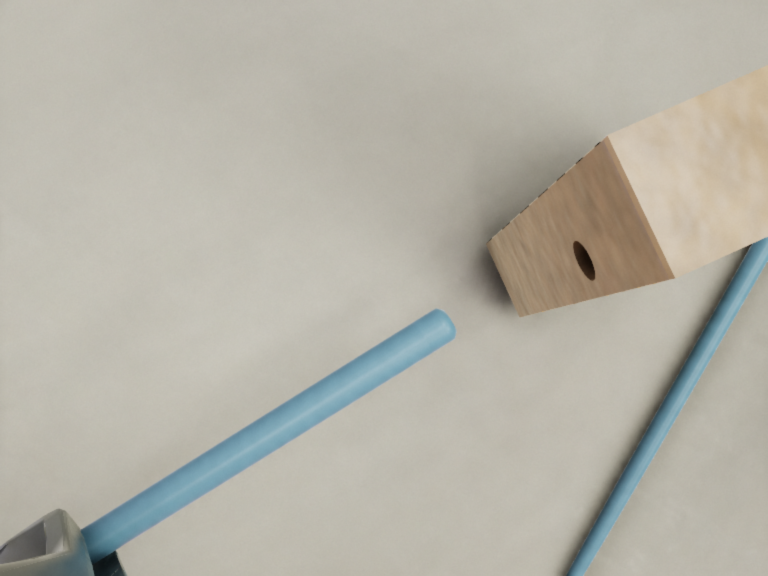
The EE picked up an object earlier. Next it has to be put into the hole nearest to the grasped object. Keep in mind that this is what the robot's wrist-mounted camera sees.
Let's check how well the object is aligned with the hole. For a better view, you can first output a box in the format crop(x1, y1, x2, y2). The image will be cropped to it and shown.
crop(330, 140, 760, 570)
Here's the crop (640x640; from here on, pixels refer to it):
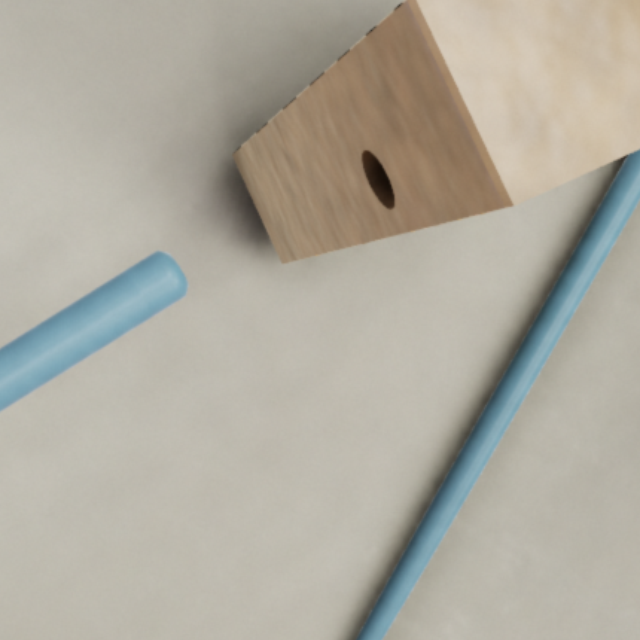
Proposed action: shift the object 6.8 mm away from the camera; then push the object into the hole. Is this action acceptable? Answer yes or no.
No. Tilt the object's tail end 8° up in the image, pivoting on its leading end. Then make that move, and guide it straight in.
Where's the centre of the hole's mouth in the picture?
[378, 179]
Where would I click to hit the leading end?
[177, 269]
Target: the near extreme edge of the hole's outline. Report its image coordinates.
[387, 175]
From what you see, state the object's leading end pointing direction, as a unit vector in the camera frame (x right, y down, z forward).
[0.85, -0.52, 0.09]
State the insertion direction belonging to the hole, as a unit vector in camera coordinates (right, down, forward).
[0.91, -0.40, 0.07]
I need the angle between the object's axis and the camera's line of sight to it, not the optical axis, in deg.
82°
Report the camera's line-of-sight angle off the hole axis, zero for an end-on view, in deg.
73°
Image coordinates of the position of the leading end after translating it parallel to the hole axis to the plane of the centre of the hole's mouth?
[393, 172]
